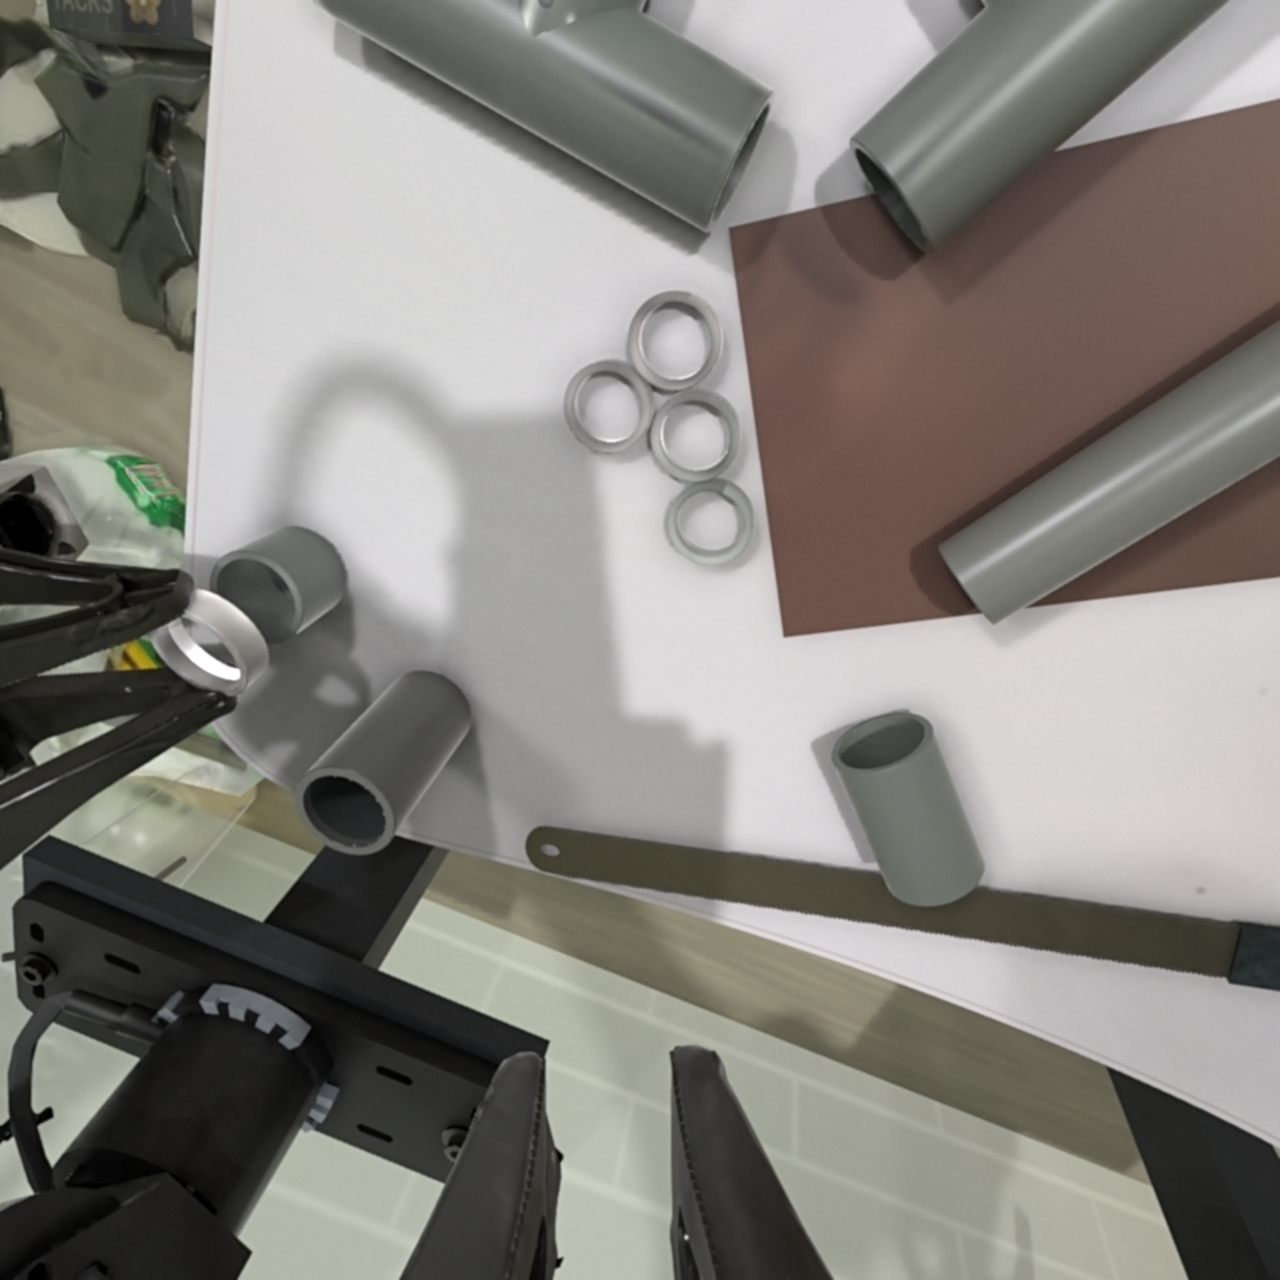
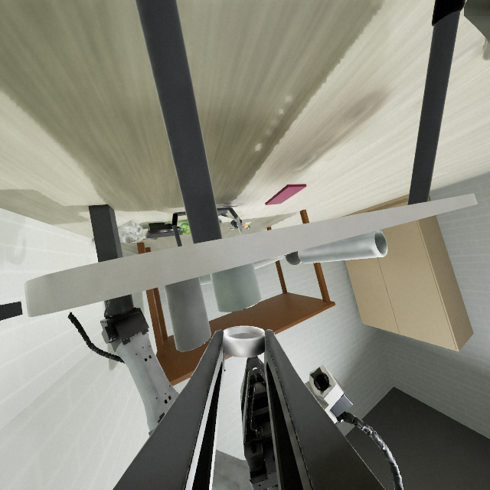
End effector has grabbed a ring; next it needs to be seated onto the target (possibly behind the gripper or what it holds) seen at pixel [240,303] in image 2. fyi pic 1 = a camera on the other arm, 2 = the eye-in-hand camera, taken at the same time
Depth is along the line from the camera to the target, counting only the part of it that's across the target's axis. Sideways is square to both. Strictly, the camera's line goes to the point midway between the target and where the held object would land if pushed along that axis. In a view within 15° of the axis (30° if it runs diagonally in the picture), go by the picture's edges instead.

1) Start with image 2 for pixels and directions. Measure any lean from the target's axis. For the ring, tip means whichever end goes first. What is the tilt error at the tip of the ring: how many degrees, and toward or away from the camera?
7.4° away from the camera
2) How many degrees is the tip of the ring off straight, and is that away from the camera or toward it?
7.4°, away from the camera
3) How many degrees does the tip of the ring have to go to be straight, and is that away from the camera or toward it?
7.4°, toward the camera
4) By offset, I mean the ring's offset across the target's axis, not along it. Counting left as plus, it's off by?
1.5 mm
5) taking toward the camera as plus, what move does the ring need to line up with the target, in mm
+2.3 mm
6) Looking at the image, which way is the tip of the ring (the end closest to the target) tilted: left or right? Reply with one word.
right
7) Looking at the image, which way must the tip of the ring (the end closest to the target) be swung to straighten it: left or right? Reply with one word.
left
